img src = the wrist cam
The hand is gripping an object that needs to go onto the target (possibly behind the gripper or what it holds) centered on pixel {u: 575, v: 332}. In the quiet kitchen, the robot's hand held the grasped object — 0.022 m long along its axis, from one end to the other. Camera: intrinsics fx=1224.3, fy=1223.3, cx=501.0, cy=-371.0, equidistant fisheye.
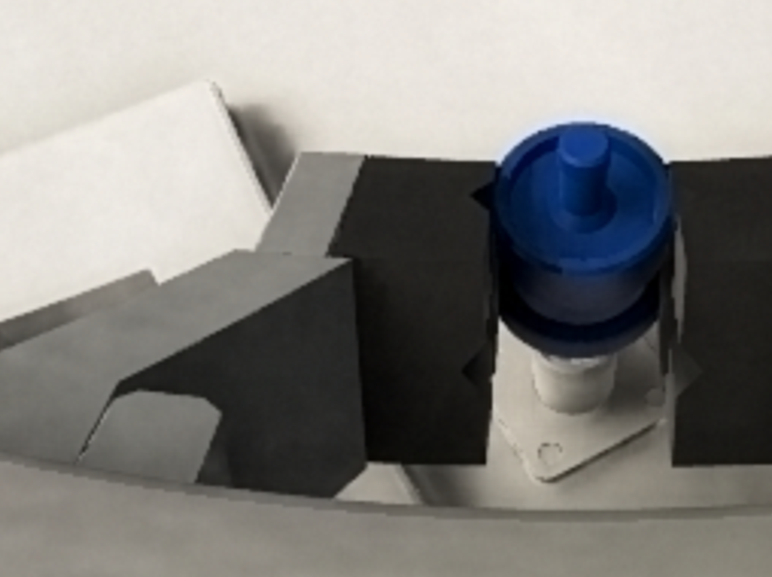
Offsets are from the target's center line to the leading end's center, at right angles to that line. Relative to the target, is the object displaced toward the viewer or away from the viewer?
Toward the viewer
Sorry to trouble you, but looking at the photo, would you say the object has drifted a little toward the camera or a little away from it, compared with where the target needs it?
toward
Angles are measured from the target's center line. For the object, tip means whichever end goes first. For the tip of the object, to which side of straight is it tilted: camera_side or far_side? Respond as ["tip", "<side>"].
["tip", "camera_side"]
